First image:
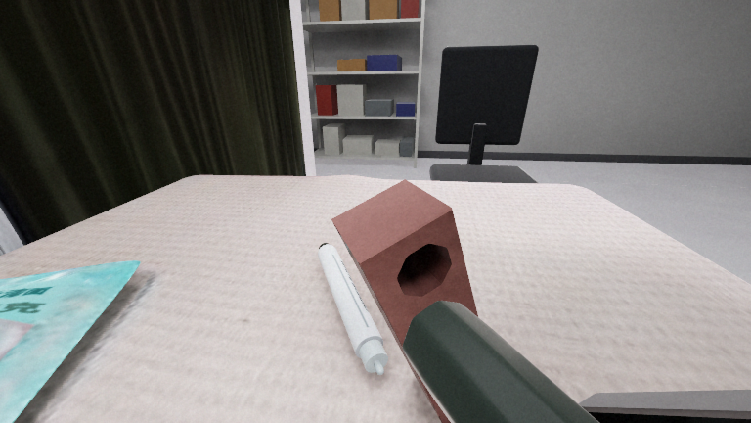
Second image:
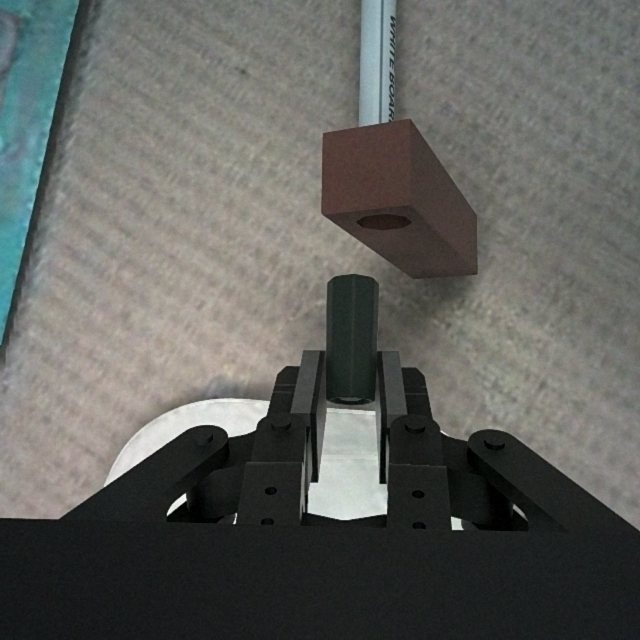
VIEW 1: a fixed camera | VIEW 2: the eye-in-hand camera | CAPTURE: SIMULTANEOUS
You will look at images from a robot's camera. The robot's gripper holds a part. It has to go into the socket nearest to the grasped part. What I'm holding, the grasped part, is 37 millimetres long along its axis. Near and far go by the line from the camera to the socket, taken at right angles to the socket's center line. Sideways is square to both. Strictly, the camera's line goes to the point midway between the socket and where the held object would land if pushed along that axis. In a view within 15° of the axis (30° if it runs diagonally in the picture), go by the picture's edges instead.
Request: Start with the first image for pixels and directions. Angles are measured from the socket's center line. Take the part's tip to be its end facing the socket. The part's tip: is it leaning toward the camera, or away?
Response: away

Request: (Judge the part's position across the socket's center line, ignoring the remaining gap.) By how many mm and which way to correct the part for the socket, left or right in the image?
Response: 7.6 mm right

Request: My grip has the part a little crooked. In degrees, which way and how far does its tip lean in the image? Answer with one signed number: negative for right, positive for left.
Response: 5°

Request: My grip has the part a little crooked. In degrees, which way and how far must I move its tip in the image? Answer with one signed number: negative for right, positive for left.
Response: -5°

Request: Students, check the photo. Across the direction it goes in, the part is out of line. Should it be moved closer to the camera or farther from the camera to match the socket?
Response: Farther

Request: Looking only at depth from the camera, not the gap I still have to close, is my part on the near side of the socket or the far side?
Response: It's on the near side.
